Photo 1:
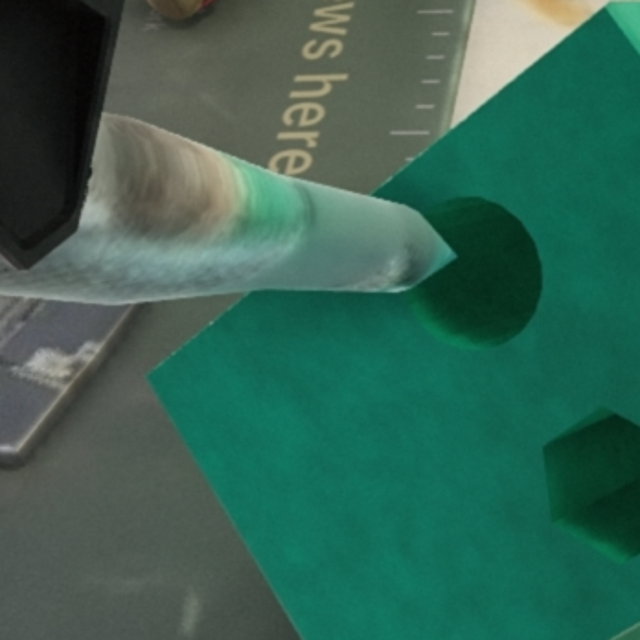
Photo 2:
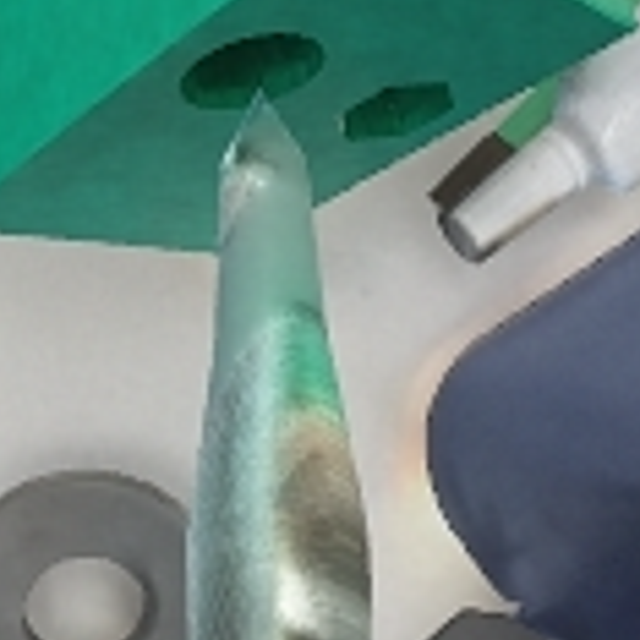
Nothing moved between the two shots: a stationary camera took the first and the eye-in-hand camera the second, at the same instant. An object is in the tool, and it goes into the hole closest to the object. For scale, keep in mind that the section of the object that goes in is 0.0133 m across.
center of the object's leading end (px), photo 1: (457, 256)
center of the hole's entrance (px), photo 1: (469, 273)
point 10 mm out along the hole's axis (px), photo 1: (420, 285)
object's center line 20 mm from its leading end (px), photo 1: (317, 237)
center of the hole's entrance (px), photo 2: (252, 73)
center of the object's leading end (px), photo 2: (259, 89)
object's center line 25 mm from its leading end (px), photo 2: (270, 319)
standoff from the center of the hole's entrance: 2.9 mm
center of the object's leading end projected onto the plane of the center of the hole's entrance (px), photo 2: (252, 64)
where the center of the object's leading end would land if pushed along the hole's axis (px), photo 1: (471, 253)
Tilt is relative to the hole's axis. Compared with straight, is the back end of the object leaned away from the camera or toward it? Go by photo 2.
Toward the camera
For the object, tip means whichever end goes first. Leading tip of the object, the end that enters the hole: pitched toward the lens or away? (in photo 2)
Away
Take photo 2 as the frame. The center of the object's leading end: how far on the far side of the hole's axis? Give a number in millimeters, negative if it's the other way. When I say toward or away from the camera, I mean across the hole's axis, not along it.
-1.9
